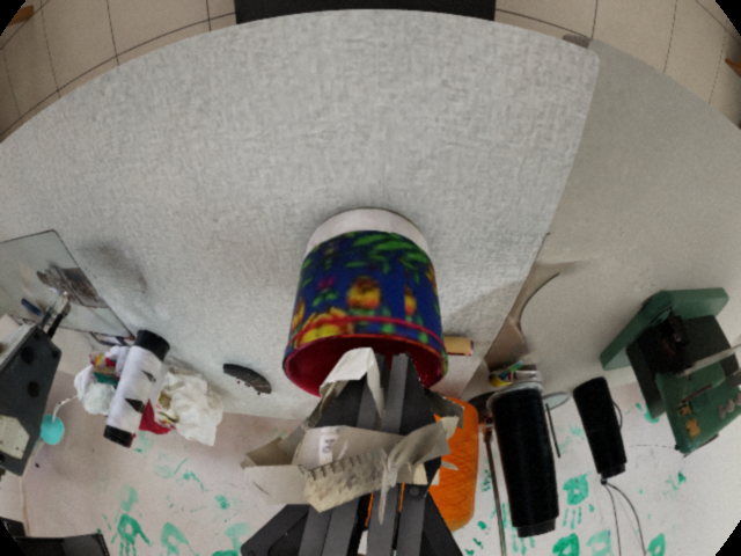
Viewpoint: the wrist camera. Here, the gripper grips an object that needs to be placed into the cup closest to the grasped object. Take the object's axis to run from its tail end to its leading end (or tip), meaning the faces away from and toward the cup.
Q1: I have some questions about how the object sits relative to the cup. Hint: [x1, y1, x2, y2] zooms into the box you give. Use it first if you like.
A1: [230, 180, 560, 510]
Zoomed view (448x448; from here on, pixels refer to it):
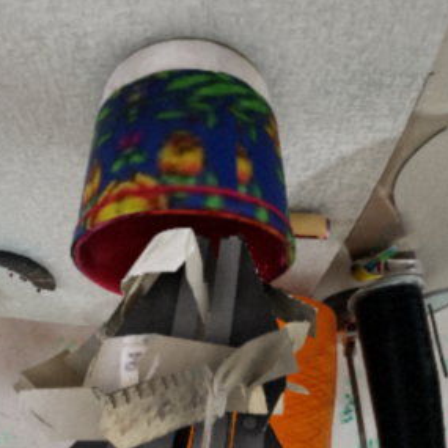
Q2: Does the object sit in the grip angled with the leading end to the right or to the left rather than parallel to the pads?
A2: left
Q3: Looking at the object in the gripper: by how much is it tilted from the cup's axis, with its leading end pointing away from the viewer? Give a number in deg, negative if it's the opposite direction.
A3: 6
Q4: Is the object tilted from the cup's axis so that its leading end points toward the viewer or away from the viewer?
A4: away
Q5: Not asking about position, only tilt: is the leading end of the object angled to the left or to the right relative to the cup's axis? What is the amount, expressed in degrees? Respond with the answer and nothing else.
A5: 1° right
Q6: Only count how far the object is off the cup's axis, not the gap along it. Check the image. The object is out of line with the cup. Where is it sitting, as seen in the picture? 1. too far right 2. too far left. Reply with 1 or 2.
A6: 1
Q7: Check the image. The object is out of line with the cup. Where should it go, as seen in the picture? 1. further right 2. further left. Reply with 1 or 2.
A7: 2
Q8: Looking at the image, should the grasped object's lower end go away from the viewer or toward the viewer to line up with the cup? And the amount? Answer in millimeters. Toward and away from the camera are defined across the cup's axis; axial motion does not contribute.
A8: 13.4 mm away
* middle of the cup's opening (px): (182, 265)
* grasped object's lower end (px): (207, 292)
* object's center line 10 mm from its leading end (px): (207, 321)
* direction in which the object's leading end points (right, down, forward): [0.02, -0.65, 0.76]
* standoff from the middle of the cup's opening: 16.0 mm
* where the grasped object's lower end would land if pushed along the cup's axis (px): (206, 248)
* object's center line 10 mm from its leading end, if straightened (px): (207, 322)
